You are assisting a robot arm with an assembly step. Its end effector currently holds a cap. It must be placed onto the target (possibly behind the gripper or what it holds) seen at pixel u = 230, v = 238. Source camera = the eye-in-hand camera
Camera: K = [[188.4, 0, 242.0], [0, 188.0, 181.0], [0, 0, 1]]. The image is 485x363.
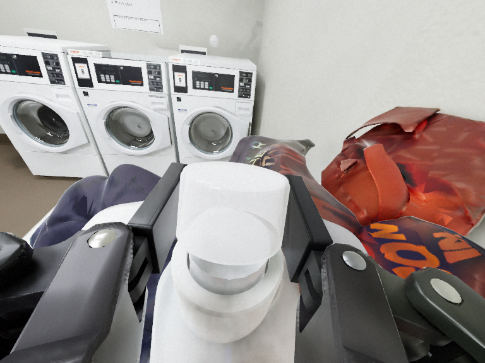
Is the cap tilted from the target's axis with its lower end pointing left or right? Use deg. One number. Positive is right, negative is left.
-1
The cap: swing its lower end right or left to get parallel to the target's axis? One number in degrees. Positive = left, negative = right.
-1
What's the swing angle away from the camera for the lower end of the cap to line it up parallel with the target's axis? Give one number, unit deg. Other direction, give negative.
21
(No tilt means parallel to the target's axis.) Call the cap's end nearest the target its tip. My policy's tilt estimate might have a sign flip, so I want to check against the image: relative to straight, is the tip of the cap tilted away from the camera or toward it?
The tip is tilted toward the camera.
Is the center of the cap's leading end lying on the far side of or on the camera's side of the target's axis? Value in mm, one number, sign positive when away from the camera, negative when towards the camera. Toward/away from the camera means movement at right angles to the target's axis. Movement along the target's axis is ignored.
-3.1
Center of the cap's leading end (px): [230, 229]
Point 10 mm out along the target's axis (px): [231, 224]
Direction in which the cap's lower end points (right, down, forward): [-0.12, 0.96, 0.26]
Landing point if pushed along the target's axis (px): [229, 243]
